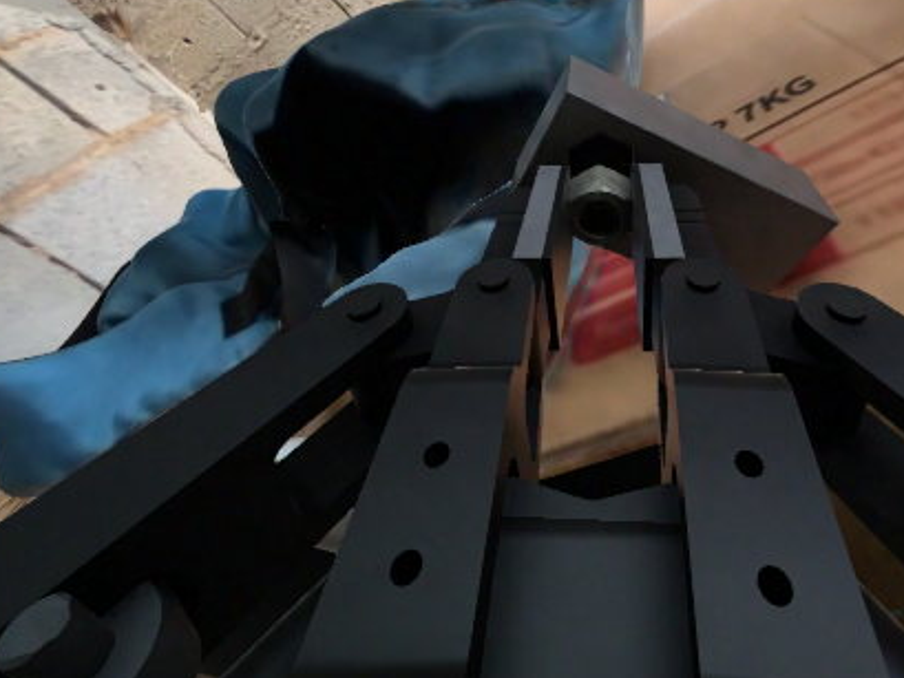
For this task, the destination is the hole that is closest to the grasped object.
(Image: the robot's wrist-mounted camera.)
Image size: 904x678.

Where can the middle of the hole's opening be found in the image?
(600, 166)

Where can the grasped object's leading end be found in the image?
(599, 193)

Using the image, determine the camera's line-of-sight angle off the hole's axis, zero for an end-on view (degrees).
31

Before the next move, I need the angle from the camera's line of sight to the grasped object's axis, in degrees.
31

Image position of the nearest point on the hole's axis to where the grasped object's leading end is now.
(600, 187)

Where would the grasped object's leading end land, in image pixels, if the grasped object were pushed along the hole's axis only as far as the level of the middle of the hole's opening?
(599, 173)

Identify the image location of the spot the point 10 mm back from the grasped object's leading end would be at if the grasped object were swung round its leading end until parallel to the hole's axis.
(600, 218)

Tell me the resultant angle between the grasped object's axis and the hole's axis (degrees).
3
